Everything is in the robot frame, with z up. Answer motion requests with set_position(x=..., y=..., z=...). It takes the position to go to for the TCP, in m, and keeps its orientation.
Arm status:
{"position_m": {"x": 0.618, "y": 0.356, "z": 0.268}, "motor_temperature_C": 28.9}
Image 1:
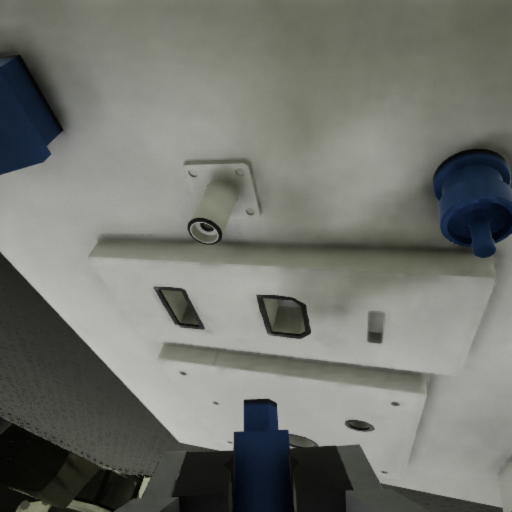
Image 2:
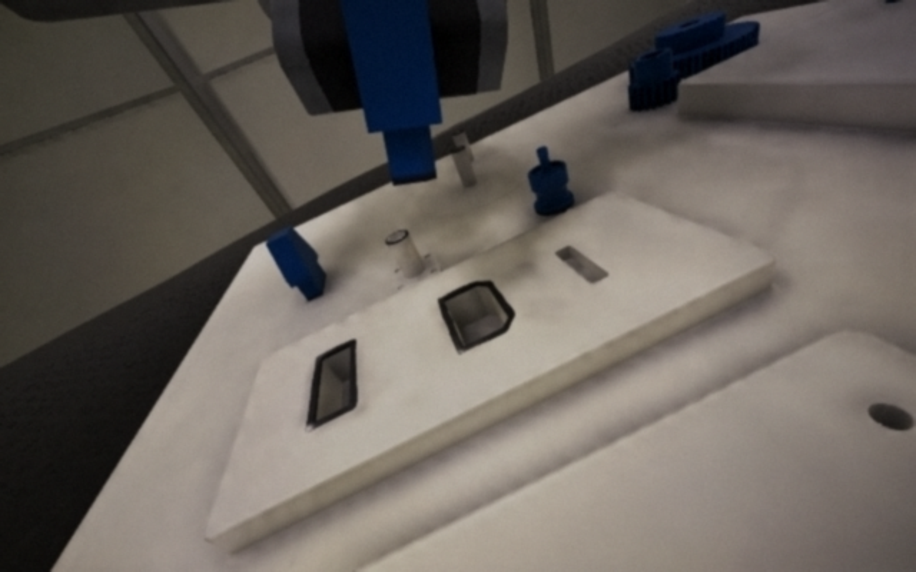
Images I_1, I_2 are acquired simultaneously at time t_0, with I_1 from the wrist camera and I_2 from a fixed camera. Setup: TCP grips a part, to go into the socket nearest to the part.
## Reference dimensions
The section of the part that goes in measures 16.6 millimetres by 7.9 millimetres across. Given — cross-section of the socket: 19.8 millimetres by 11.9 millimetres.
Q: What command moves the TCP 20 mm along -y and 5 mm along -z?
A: set_position(x=0.618, y=0.336, z=0.263)
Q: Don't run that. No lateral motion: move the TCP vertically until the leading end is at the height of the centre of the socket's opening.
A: set_position(x=0.618, y=0.356, z=0.235)
